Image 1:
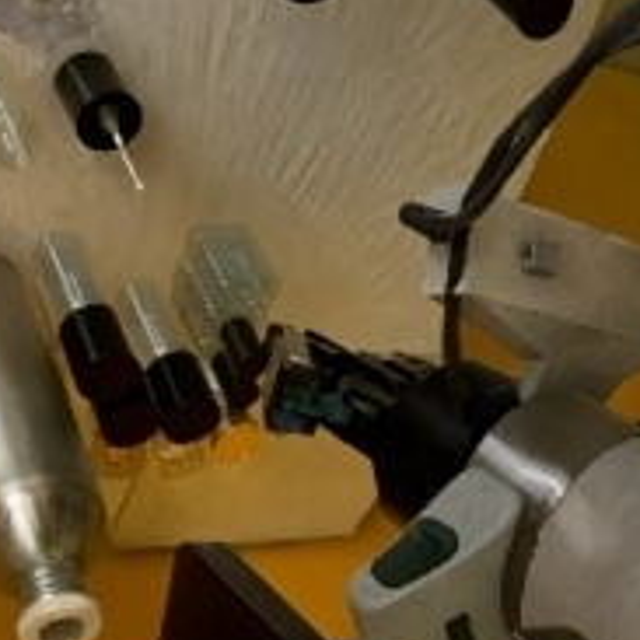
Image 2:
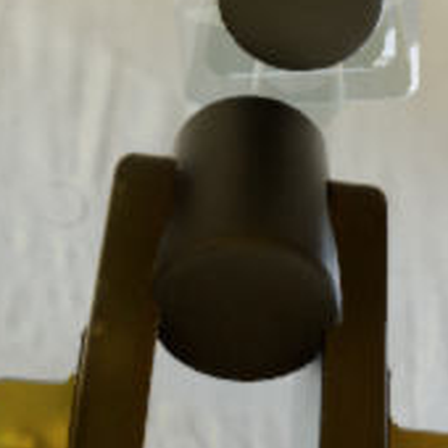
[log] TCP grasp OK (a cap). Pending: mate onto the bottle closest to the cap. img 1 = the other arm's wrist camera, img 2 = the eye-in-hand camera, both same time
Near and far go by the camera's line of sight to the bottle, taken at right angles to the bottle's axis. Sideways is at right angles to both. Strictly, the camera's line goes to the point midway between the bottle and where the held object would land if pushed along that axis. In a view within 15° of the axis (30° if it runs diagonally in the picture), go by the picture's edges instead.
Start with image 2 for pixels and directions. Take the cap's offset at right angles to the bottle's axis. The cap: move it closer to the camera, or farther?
Farther
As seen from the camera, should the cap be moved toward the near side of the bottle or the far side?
far
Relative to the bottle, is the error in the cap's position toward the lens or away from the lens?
Toward the lens
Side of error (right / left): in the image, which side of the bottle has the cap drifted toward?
Left
